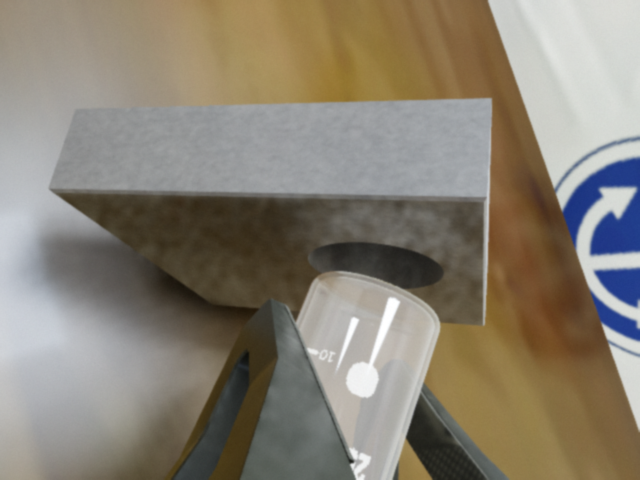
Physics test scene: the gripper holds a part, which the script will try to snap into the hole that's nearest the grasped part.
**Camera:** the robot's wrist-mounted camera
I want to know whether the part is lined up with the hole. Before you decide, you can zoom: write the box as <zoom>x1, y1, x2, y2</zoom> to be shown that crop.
<zoom>210, 160, 530, 480</zoom>
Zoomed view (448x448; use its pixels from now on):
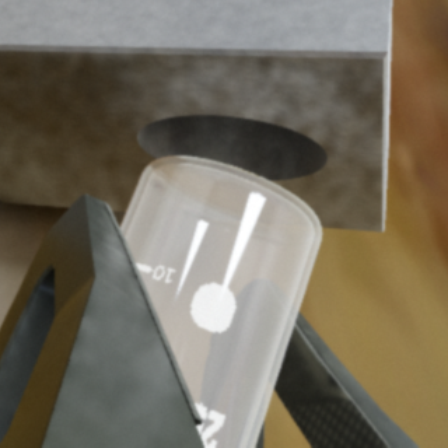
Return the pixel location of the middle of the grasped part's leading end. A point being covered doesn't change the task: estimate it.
(236, 190)
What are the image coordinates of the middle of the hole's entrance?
(230, 151)
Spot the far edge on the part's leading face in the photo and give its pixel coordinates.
(233, 212)
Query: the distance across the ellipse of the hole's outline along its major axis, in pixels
191 px
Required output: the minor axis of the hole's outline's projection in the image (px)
62 px
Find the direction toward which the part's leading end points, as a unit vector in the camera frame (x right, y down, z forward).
[0.36, -0.88, 0.32]
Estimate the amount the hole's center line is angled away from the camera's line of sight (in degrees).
71°
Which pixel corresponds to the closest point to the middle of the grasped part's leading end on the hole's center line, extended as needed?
(226, 193)
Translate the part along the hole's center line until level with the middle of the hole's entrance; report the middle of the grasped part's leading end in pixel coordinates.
(240, 148)
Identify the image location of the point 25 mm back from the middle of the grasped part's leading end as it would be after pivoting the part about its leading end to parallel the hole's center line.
(219, 339)
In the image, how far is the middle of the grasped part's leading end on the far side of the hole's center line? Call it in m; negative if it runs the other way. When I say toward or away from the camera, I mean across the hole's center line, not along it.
-0.0023
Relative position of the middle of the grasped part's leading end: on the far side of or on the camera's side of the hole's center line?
camera's side
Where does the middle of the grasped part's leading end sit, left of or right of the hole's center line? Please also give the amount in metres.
right, 0.0017 m
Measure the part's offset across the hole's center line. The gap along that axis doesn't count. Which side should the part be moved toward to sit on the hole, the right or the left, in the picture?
left
